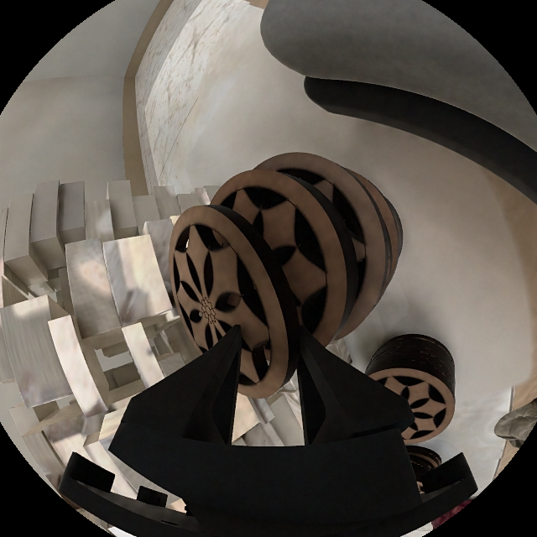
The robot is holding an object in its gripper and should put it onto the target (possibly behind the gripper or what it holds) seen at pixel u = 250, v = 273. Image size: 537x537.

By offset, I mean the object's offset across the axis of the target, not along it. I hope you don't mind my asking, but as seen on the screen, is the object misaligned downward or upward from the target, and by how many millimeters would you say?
Downward, 14.2 mm
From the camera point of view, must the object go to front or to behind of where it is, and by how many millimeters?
To front, 19.9 mm
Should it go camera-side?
Yes.
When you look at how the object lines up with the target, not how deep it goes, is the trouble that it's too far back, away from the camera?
Yes
